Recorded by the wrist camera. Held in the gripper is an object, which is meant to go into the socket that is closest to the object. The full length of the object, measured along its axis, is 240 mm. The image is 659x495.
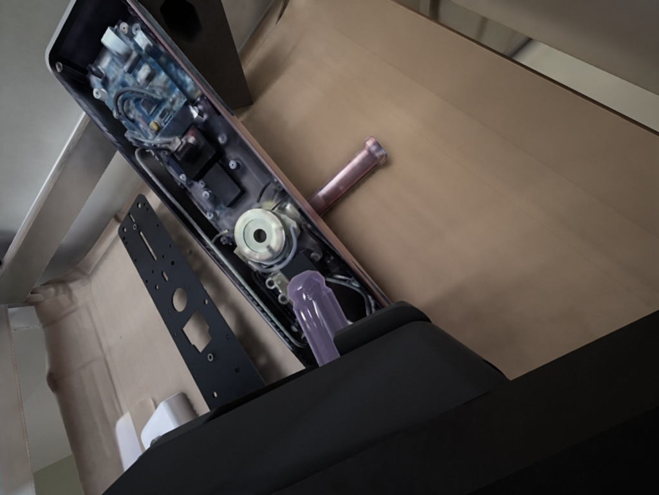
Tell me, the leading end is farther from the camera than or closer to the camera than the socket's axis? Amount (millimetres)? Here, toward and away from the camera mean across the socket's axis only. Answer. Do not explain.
farther, 3 mm

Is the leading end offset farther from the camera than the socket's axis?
yes

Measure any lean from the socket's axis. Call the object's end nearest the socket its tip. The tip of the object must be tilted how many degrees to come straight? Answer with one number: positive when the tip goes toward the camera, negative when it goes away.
-6°

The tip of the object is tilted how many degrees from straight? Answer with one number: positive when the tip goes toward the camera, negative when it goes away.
+6°
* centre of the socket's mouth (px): (182, 20)
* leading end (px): (300, 274)
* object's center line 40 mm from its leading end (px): (332, 341)
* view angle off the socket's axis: 23 degrees
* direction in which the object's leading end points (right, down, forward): [-0.45, -0.88, 0.14]
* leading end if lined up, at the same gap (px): (297, 274)
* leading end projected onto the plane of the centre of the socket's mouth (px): (186, 24)
